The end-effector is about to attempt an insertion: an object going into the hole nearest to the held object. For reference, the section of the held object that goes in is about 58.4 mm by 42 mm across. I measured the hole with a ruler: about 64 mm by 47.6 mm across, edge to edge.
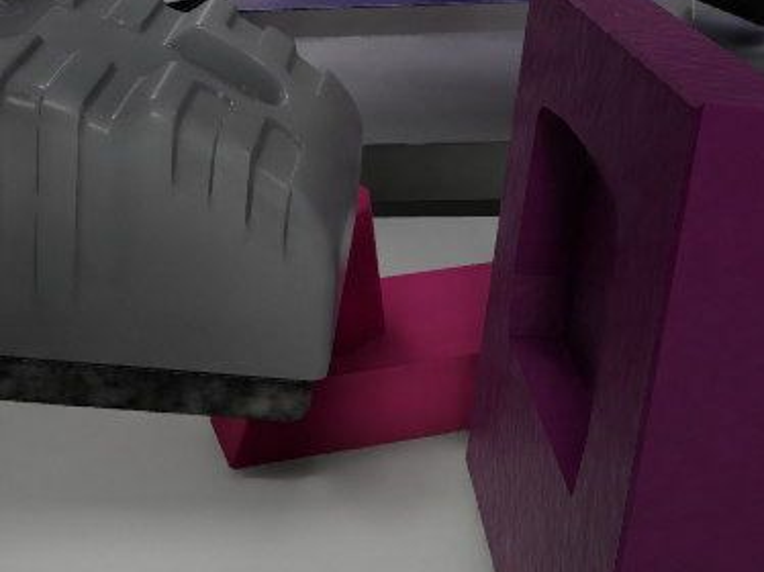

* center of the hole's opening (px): [555, 274]
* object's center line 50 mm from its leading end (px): [33, 196]
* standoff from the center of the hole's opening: 32.3 mm
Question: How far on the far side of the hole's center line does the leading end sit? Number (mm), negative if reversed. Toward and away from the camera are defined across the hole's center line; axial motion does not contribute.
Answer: +15.0
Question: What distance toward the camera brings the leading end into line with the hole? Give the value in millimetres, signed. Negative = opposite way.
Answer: +15.0
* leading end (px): [350, 229]
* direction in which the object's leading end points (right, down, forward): [0.97, 0.12, 0.19]
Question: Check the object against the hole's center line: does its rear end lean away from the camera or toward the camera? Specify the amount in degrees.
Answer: away, 6 deg
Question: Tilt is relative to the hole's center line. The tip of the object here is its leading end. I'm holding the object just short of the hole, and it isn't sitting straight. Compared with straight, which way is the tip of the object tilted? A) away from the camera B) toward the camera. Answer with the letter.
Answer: B
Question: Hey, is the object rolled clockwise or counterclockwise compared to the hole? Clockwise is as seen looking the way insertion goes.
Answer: clockwise
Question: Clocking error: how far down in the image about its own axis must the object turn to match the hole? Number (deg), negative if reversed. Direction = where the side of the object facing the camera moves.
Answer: -7
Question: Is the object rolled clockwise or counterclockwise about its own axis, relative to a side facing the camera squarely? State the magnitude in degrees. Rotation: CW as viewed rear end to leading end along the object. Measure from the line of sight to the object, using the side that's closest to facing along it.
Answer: clockwise, 27 deg
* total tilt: 7 deg
